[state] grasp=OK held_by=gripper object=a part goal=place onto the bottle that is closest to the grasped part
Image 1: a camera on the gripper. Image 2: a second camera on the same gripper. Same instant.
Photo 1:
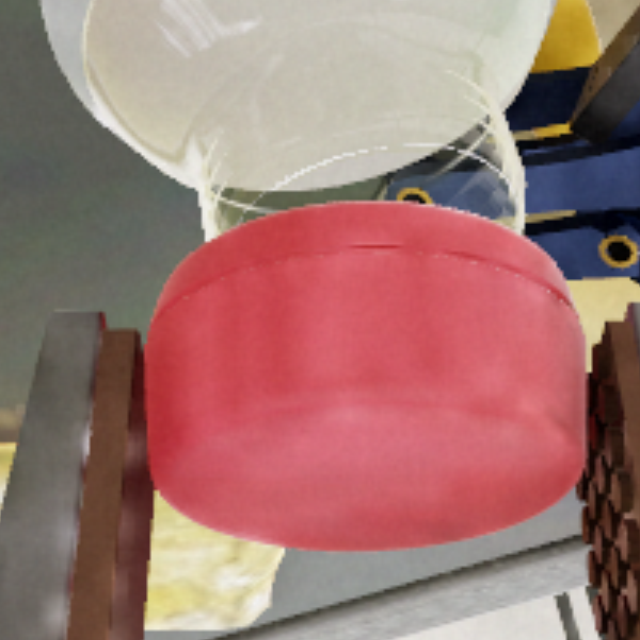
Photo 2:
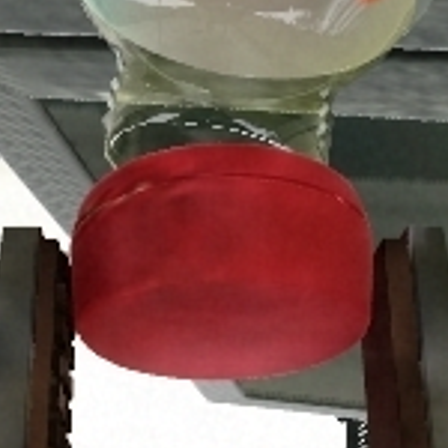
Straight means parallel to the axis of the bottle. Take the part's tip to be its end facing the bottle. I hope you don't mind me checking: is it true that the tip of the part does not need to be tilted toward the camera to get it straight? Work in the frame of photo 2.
No

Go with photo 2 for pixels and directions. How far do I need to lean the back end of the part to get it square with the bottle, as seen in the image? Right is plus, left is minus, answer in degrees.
-9.3°

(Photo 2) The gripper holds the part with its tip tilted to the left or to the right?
The tip is tilted to the left.

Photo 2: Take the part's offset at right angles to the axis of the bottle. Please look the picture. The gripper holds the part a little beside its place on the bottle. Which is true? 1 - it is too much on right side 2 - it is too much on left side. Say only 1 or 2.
1

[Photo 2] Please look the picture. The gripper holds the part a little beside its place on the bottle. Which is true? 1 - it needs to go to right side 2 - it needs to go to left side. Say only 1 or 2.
2

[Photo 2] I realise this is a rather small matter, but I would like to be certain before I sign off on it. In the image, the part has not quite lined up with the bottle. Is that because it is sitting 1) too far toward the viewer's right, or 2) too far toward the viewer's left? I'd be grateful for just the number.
1
